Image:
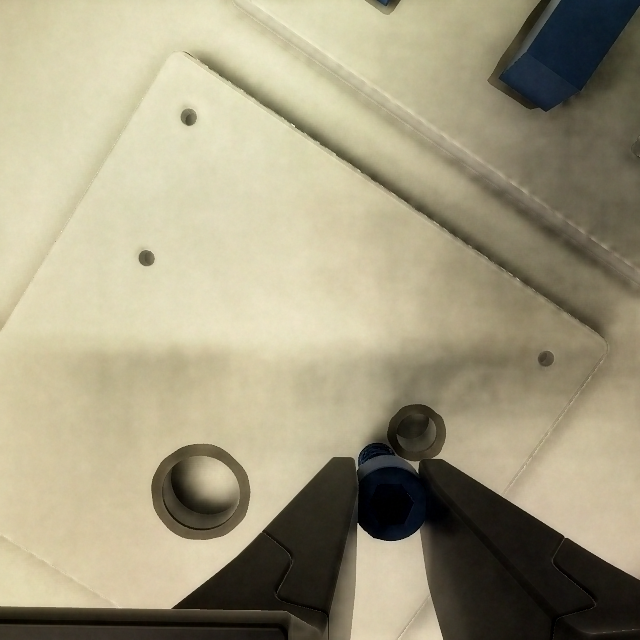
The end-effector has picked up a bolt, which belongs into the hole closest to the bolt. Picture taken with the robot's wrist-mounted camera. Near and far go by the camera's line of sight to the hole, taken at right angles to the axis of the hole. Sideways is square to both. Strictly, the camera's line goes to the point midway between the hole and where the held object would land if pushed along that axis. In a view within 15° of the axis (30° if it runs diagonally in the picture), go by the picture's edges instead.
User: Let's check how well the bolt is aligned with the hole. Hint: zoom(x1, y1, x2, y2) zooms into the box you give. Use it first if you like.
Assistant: zoom(260, 370, 460, 570)
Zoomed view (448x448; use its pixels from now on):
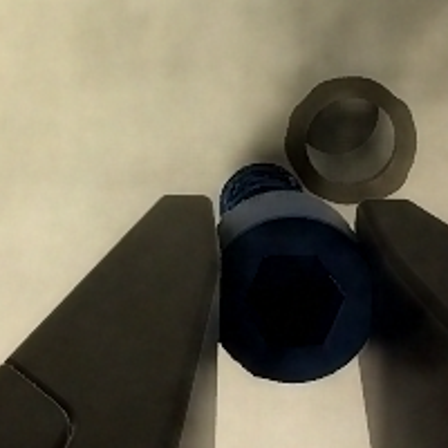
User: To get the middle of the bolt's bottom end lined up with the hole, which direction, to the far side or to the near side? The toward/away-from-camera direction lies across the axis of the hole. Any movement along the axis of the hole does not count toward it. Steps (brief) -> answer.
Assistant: Leading end at [261, 203], hole at [351, 142]
Gap along the axis ≈ 2.3 mm
Pushed straight in, it lands at [259, 195]
Its miss has a component of 17.5 px to the far side
Scale that way ≈ 9.96 px/mm
Offset = 17.5 / 9.96 = 1.8 mm
Final answer: near side
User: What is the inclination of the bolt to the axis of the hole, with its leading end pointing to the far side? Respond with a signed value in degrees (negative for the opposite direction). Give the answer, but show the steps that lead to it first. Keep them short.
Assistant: If it were straight, the bolt would be seen about 21° from end-on
It's seen about 15° from end-on
Its back end leans 21 - 15 = 6° to the near side, so its leading end points to the far side
Final answer: +6
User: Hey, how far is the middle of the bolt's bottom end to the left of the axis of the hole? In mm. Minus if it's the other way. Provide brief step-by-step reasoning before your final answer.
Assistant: Leading end at [261, 203], hole at [351, 142]
Gap along the axis ≈ 2.3 mm
Pushed straight in, it lands at [259, 195]
Its miss has a component of 105.2 px left
Scale that way ≈ 10.3 px/mm
Offset = 105.2 / 10.3 = 10.2 mm
Final answer: +10.2
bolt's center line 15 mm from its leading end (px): [276, 249]
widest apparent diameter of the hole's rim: 91 px
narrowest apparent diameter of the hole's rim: 87 px
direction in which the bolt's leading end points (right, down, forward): [0.01, -0.02, 1.00]
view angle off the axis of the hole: 20 degrees
